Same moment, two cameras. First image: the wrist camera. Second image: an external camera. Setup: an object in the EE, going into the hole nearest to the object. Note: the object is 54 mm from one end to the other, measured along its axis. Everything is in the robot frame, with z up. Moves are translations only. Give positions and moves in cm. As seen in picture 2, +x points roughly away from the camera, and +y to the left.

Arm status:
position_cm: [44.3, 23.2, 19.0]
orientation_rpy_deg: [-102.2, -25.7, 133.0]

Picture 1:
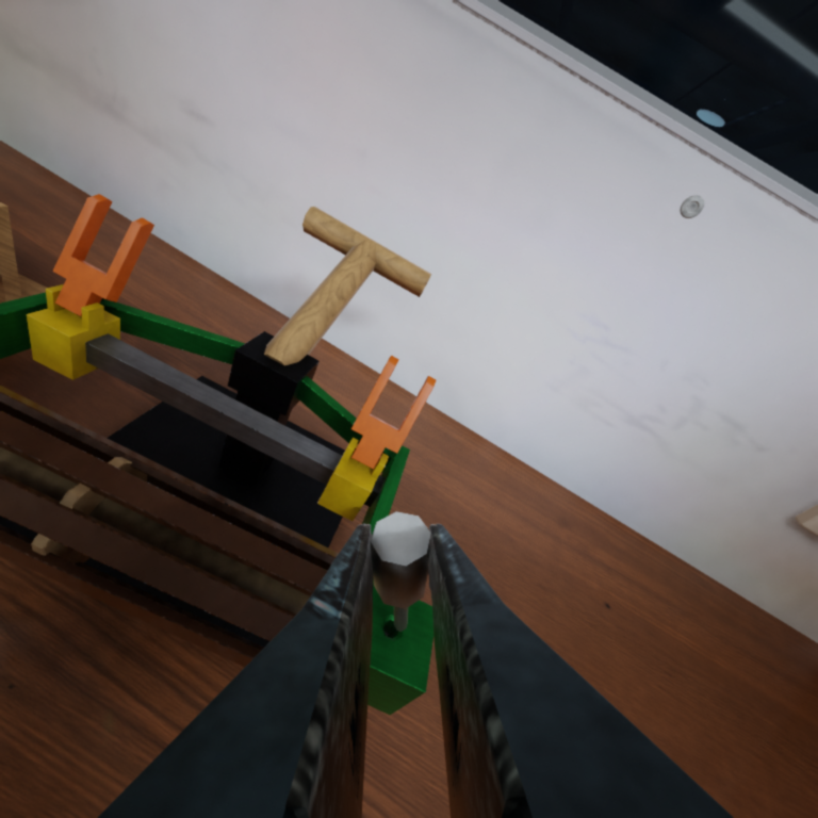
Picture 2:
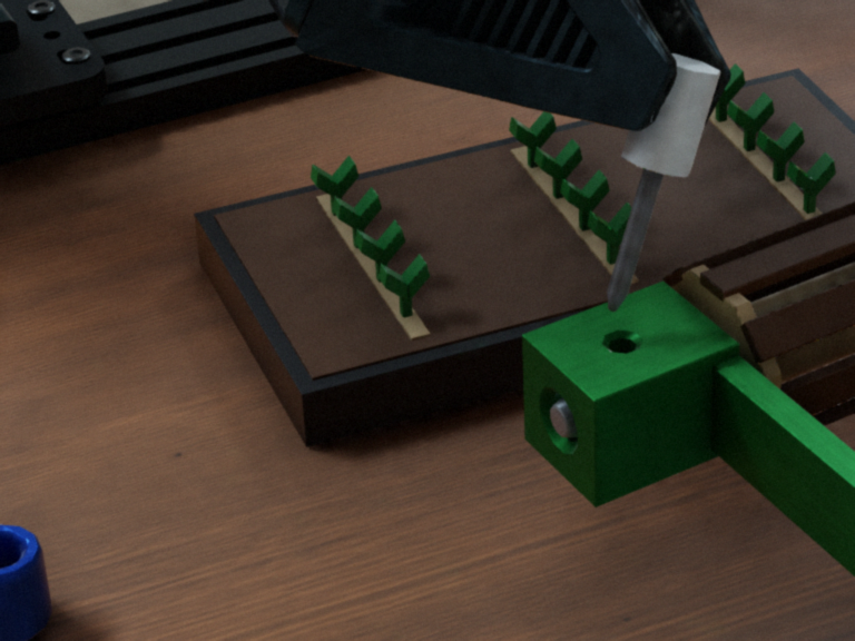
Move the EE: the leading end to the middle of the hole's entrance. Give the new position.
[44.1, 23.0, 18.3]
